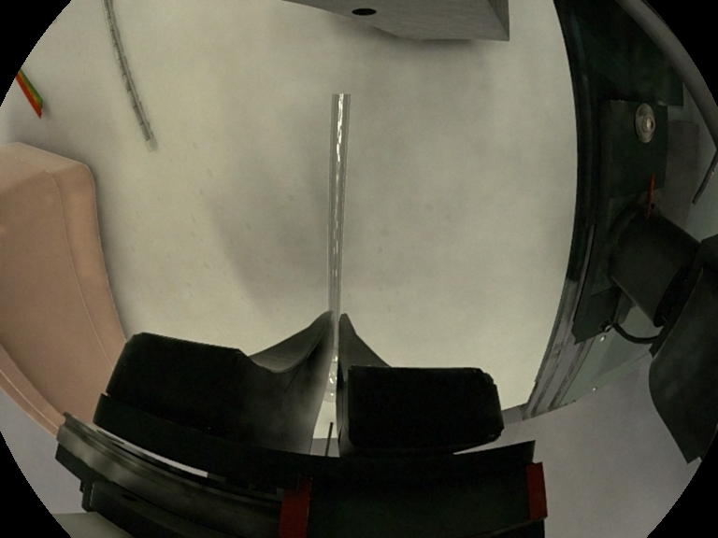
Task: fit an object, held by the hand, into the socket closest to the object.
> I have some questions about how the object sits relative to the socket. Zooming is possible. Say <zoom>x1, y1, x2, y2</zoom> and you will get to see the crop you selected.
<zoom>220, 0, 440, 220</zoom>
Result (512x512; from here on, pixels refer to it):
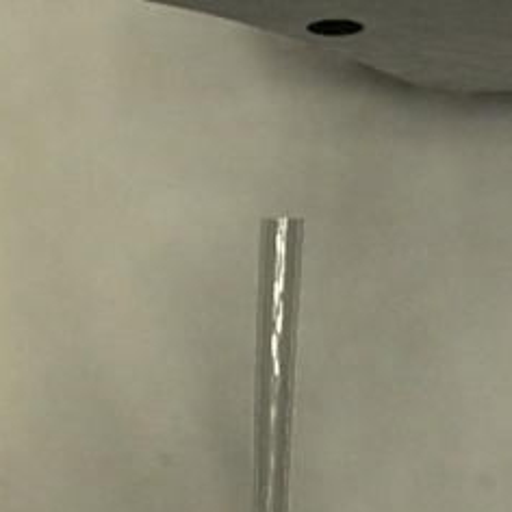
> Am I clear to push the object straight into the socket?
No. Tilt the object's back end 5° right and 3° toward the camera, pivoting on its leading end. Shift the object 8.1 mm right and 1.3 mm toward the camera. Then push it straight in.
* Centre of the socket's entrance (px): x=335, y=27
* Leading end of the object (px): x=282, y=218
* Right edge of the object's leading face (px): x=305, y=219
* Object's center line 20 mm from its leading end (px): x=275, y=346
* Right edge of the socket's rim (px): x=364, y=28
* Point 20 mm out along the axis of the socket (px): x=337, y=150
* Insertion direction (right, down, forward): [-0.02, -0.83, -0.56]
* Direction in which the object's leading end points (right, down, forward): [0.07, -0.80, -0.60]
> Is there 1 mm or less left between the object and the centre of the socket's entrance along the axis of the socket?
No
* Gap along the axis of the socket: 30.2 mm
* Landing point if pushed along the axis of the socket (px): x=277, y=31
